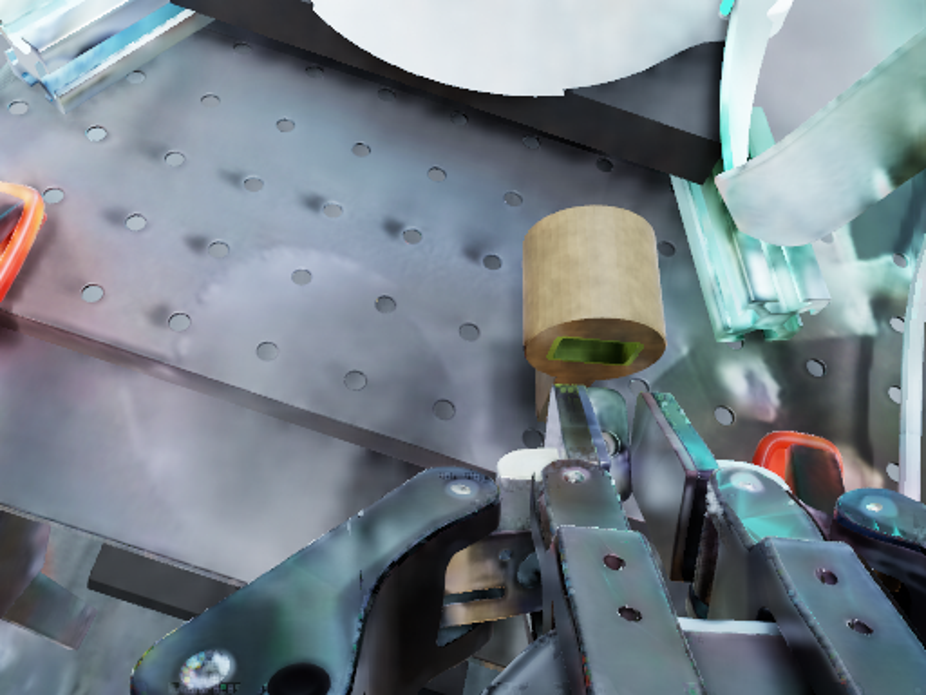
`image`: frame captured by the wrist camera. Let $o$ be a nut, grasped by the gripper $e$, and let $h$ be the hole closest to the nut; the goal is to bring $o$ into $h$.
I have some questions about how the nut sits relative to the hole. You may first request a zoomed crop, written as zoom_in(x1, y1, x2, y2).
zoom_in(520, 270, 710, 460)
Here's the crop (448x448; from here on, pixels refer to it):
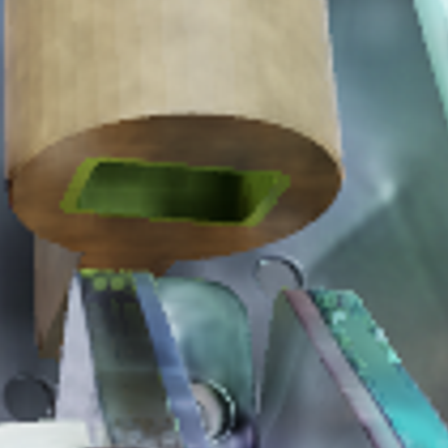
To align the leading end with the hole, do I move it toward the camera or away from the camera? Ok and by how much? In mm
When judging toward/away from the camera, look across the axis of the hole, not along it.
toward, 2.3 mm
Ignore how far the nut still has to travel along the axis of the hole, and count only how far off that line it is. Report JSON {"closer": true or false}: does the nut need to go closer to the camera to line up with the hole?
{"closer": true}
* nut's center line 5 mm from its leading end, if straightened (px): (182, 332)
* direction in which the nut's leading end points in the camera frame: [0.00, -0.93, 0.37]
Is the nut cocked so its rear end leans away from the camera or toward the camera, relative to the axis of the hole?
away
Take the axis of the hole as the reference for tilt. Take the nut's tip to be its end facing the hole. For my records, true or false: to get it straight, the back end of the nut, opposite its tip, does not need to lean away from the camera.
True
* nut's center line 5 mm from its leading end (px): (182, 334)
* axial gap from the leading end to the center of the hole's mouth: 8.5 mm
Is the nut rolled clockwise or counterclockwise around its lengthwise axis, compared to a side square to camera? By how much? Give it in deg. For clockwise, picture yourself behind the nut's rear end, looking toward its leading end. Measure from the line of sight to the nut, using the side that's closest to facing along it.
clockwise, 21°
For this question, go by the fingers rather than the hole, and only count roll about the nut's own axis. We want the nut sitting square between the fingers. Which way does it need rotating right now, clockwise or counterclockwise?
It needs rotating counterclockwise, by 9°.
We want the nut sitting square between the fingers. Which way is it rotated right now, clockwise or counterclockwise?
Right now it's rotated clockwise, by 9°.
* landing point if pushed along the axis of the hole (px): (174, 204)
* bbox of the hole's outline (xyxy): [71, 160, 280, 224]
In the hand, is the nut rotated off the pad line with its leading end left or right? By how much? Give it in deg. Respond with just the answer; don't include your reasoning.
left, 2°
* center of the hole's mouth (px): (173, 193)
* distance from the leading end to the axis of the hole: 2.3 mm
